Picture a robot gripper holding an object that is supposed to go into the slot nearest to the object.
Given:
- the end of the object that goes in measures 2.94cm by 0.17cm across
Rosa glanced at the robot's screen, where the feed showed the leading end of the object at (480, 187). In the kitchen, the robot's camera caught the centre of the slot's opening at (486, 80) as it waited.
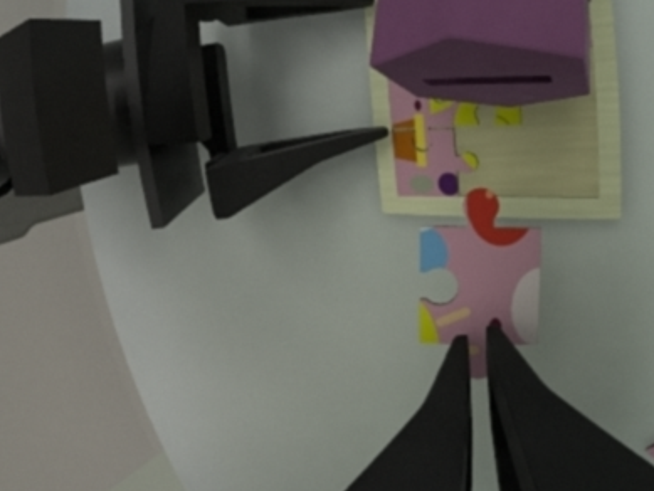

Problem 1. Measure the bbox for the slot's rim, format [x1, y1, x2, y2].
[421, 75, 553, 85]

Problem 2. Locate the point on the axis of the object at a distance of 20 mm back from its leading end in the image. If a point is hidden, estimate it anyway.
(480, 269)

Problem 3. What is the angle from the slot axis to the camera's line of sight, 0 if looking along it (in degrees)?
73

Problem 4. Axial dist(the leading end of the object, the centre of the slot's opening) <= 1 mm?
no

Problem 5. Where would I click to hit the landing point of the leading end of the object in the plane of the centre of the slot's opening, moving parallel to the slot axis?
(486, 76)

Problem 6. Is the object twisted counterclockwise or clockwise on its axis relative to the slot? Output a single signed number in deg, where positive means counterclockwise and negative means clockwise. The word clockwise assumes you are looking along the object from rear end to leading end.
-18

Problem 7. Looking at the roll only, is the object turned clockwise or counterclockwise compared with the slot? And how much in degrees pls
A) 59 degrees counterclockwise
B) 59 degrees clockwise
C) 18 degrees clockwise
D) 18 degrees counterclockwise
C

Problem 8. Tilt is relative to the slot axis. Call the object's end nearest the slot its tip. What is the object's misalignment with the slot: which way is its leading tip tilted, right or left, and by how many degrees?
Left, 4 degrees

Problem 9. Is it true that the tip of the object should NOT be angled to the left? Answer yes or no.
yes

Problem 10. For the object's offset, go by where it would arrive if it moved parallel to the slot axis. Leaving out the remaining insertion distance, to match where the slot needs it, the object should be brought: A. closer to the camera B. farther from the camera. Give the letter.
B

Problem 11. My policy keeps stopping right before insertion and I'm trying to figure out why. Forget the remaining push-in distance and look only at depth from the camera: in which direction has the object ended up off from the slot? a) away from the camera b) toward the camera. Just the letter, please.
b

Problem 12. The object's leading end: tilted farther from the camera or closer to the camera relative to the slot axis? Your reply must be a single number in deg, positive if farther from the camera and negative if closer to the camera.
-3
